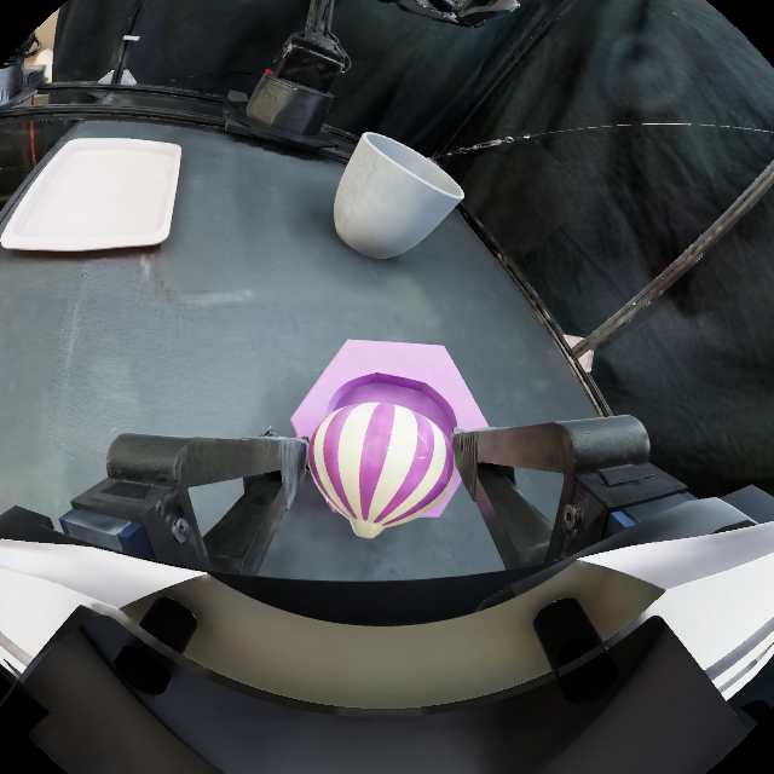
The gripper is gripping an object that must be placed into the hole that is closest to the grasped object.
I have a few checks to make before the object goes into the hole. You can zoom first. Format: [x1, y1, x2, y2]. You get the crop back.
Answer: [190, 290, 510, 610]
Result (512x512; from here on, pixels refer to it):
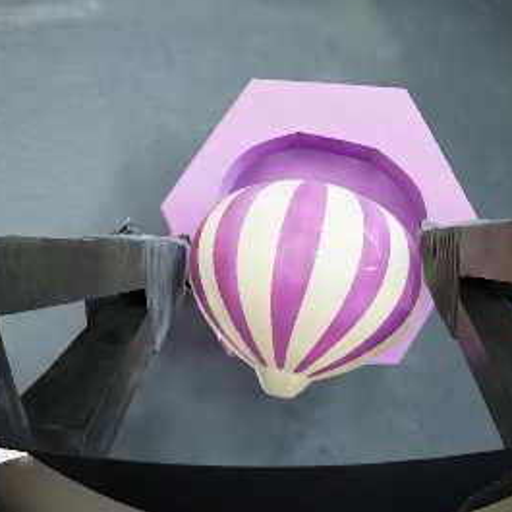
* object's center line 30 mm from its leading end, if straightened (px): (306, 281)
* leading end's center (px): (304, 283)
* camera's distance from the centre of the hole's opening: 15.9 cm

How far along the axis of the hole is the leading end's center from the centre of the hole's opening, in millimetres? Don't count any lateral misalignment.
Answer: Unclear from nearly end-on: roughly 18 to 35 mm. A look from the side would help.

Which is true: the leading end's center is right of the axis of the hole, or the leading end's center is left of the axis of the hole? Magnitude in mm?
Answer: left, 5.3 mm

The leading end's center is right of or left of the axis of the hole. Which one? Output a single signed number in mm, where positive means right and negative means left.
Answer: -5.3
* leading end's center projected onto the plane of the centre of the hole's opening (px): (303, 284)
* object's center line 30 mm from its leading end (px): (301, 236)

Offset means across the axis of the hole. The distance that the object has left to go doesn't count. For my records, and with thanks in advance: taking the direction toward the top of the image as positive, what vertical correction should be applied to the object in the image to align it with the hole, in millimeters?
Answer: +19.2 mm

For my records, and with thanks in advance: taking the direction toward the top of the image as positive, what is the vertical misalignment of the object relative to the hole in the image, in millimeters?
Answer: -19.2 mm
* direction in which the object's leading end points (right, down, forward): [0.00, 0.52, 0.86]
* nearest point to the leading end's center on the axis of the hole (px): (326, 205)
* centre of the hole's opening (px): (322, 217)

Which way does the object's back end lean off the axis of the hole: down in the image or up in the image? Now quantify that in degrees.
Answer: up, 17 degrees

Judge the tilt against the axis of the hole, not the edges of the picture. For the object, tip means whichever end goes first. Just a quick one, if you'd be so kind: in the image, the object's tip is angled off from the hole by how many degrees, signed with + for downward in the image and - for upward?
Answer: +17°
